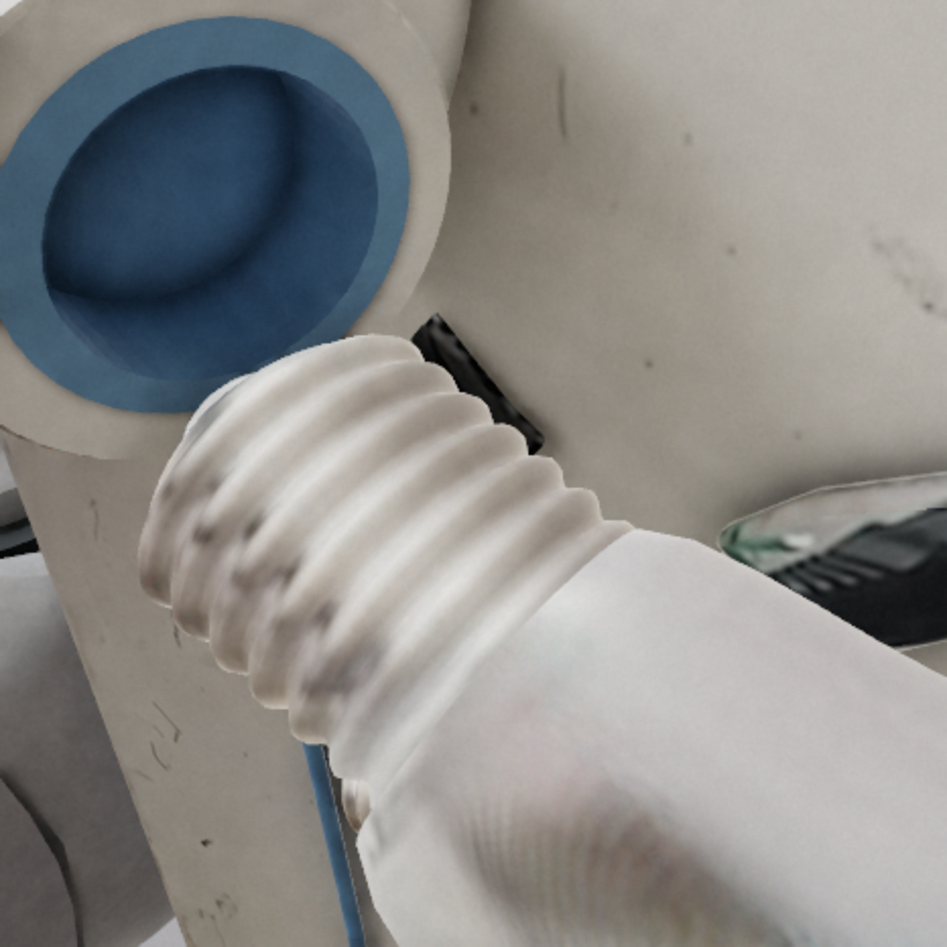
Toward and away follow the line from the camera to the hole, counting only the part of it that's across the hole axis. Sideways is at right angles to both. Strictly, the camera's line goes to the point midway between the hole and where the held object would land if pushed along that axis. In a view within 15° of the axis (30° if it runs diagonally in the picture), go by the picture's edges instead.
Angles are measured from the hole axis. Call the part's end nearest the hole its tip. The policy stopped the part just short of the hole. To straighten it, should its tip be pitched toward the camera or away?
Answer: Its tip should be pitched away from the camera.
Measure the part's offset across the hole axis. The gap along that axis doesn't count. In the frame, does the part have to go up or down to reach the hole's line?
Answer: It has to go up in the frame.
